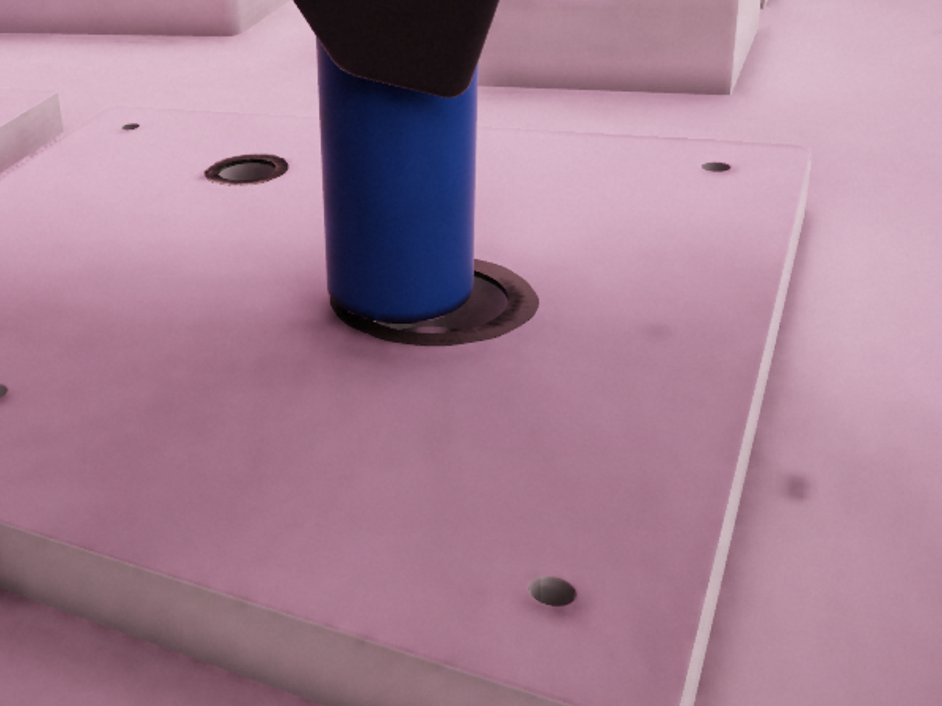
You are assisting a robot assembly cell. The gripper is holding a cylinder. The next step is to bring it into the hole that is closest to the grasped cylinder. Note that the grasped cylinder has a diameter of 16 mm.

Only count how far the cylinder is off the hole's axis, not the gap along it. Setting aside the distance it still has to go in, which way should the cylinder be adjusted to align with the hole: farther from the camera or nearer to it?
Farther
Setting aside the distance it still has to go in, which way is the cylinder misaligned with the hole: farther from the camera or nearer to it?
Nearer
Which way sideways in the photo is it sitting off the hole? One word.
left
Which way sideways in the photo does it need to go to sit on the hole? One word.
right
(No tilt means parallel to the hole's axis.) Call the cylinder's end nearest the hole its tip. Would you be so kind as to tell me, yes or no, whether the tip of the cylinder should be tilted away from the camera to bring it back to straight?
No
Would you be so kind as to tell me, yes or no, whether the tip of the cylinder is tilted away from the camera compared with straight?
Yes
